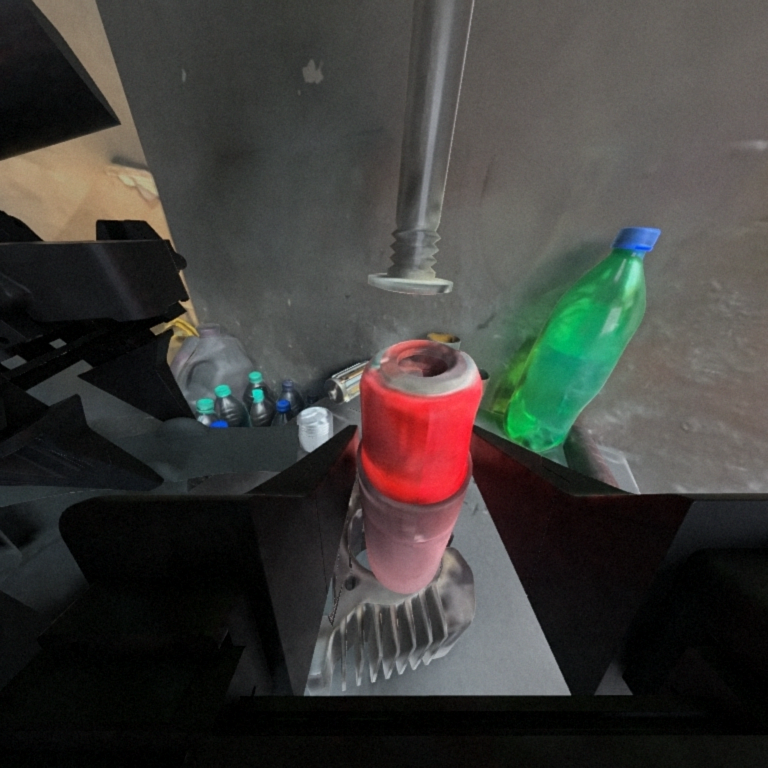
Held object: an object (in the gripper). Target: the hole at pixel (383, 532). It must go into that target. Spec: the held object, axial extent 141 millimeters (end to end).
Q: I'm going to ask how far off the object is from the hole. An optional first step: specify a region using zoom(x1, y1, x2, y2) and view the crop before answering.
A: zoom(250, 250, 630, 630)
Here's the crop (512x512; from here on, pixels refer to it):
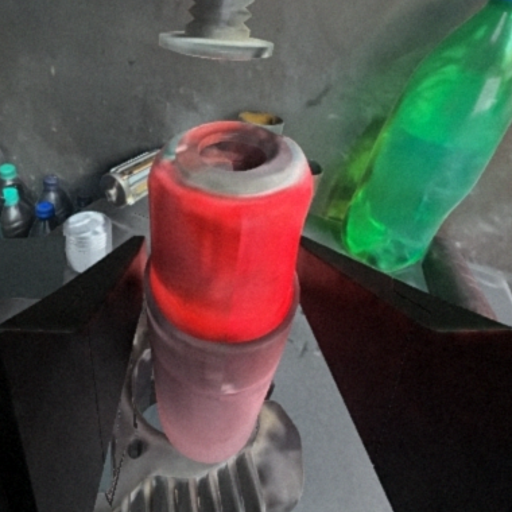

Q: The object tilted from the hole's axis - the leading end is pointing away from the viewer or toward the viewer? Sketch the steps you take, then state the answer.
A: If it were straight, the object would be seen about 26° from end-on
It's seen about 20° from end-on
Its back end leans 26 - 20 = 6° toward the viewer, so its leading end points away from the viewer
Answer: Away

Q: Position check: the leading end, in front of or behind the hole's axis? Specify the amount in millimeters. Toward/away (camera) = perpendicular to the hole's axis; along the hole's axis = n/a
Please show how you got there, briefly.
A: Leading end at [206, 401], hole at [179, 380]
Gap along the axis ≈ 4.5 mm
Pushed straight in, it lands at [205, 405]
Its miss has a component of 16.8 px toward the viewer
Scale that way ≈ 2.1 px/mm
Offset = 16.8 / 2.1 = 8.0 mm
Answer: In front, 8.0 mm

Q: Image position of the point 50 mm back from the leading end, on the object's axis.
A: [211, 348]

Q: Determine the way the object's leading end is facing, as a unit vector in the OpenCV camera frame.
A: [0.00, 0.81, 0.59]

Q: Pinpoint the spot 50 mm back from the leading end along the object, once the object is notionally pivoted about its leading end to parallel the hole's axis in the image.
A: [221, 338]

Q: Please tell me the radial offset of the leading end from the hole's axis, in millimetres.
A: 16.7 mm
